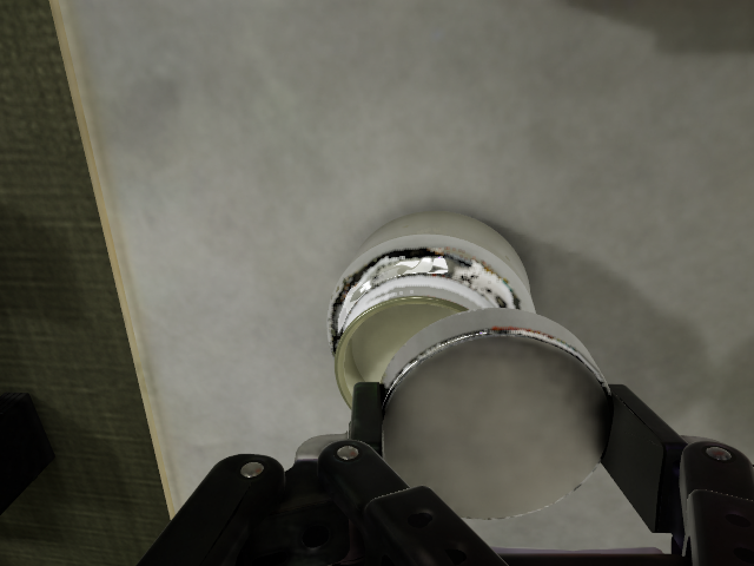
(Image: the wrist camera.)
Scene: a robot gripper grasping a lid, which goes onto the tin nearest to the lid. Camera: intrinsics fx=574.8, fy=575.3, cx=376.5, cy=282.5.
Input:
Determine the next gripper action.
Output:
Tilt the lid's back end 9° left, pivoting on its leading end. Shift the lid 21 mm left and 10 mm farther from the camera. Then push it straight on.
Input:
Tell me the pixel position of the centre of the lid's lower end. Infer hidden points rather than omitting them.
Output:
(487, 406)
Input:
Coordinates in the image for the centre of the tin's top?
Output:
(421, 377)
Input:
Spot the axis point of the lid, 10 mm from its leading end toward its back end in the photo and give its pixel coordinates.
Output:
(493, 428)
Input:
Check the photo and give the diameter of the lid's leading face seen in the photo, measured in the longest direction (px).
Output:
225
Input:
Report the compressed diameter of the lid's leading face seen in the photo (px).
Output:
181
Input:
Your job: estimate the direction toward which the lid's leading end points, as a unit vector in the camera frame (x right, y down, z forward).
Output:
[0.01, -0.42, 0.91]
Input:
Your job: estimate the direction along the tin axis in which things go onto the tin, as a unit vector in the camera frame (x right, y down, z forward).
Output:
[0.17, -0.43, 0.89]
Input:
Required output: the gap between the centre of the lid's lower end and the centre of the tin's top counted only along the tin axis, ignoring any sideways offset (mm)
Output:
24
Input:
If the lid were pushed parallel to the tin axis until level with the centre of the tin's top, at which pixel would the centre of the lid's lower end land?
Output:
(487, 360)
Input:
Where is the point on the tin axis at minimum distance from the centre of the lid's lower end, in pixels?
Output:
(413, 423)
